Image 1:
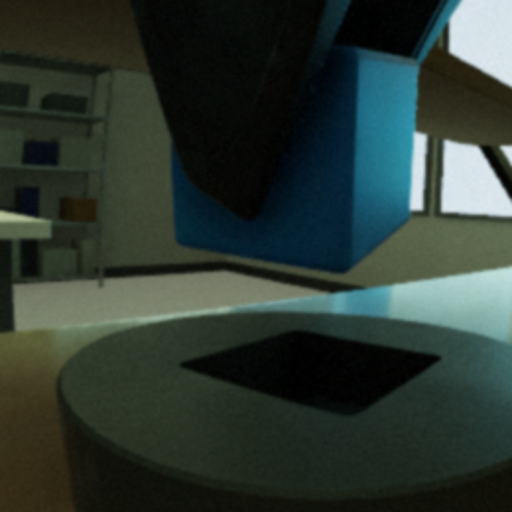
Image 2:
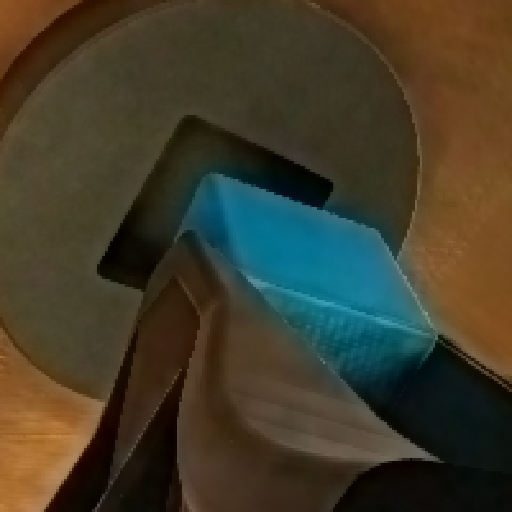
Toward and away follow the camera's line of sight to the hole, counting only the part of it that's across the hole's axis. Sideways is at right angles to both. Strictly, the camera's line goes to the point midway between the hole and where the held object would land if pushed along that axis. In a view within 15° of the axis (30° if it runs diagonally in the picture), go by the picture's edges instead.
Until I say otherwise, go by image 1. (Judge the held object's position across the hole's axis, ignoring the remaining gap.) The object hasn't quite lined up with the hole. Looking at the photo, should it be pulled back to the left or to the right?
It should be pulled back to the right.
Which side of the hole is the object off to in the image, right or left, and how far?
Left, 4 mm
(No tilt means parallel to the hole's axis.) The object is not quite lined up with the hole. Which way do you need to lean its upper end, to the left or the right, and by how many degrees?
To the right, 2°
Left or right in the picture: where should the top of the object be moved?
Right
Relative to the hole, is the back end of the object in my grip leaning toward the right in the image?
No
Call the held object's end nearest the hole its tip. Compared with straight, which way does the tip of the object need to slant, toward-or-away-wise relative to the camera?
Toward the camera
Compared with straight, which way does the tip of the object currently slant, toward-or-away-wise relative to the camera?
Away from the camera
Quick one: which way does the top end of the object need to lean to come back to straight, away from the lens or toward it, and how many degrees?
Away from the lens, 13°
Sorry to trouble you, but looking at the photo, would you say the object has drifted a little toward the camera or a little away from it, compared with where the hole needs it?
toward
